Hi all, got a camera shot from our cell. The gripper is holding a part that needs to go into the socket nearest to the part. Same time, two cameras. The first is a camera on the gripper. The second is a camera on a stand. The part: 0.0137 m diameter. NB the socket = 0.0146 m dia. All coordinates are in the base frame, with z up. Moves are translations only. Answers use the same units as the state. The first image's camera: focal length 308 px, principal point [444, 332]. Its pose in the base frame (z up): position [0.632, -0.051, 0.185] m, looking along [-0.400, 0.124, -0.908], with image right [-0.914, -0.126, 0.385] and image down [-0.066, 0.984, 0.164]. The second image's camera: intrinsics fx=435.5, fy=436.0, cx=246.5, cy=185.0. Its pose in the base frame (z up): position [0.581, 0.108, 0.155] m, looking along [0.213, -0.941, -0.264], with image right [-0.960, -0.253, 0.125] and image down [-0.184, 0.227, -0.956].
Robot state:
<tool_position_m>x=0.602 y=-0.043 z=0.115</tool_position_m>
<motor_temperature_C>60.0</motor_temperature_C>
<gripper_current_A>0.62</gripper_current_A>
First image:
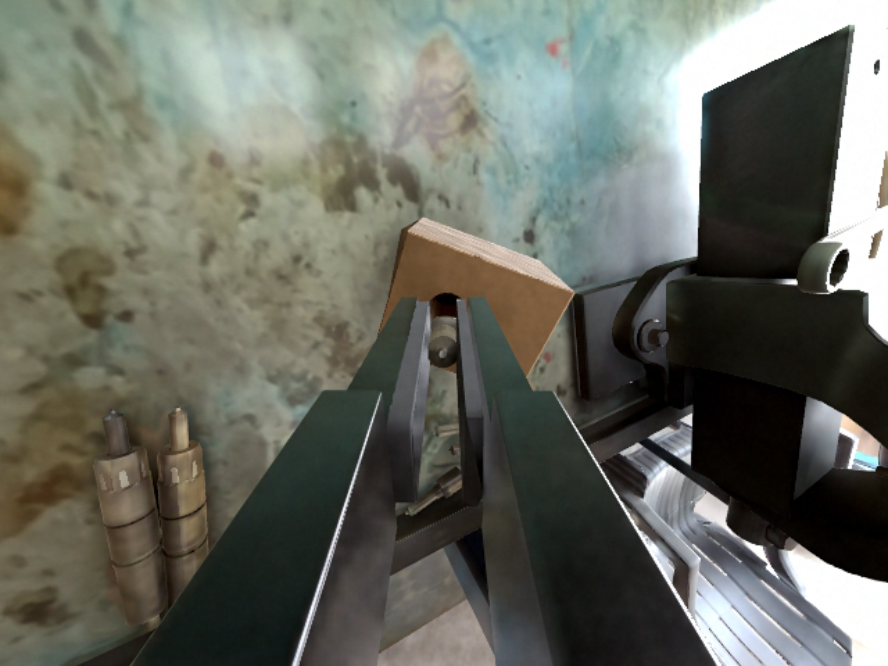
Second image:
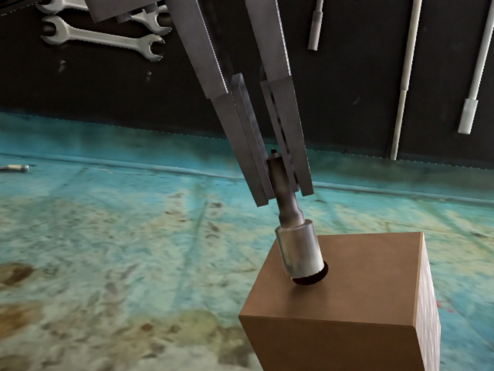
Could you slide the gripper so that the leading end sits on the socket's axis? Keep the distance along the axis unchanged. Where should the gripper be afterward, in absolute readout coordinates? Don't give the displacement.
x=0.603 y=-0.049 z=0.117
